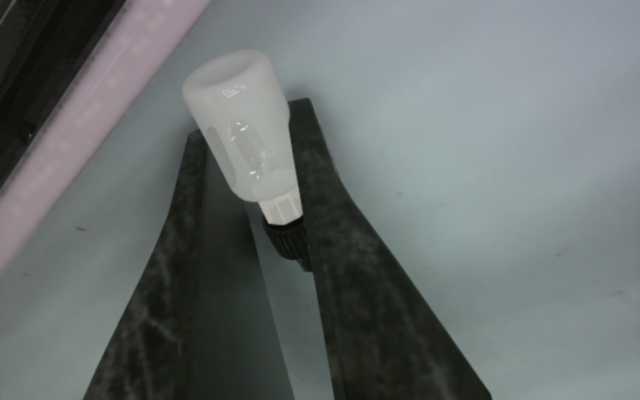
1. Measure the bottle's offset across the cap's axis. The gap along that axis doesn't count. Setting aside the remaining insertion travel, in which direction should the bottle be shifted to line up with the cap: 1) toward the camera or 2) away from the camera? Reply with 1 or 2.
2
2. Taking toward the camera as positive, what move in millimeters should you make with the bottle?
-6 mm
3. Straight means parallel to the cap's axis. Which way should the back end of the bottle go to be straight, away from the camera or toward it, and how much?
Toward the camera, 3.6 degrees.
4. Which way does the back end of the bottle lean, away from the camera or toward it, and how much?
Away from the camera, 3.6 degrees.
